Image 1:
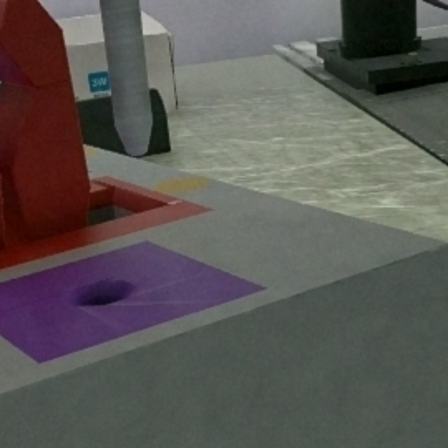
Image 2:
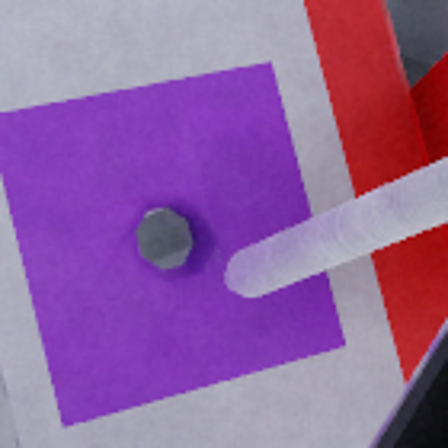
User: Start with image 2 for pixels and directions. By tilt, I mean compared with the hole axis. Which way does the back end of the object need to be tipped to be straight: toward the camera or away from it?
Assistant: The back end needs to be tipped away from the camera.
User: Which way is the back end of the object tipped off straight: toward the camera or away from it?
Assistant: The back end is tipped toward the camera.
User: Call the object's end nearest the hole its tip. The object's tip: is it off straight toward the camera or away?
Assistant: Away, by 3.4°.
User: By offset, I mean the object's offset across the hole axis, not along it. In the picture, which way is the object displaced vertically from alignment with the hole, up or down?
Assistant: Down
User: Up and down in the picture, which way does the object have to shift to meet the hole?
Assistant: Up
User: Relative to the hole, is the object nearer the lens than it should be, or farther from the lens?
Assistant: Nearer
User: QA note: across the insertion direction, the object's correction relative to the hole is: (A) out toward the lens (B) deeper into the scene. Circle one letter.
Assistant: B
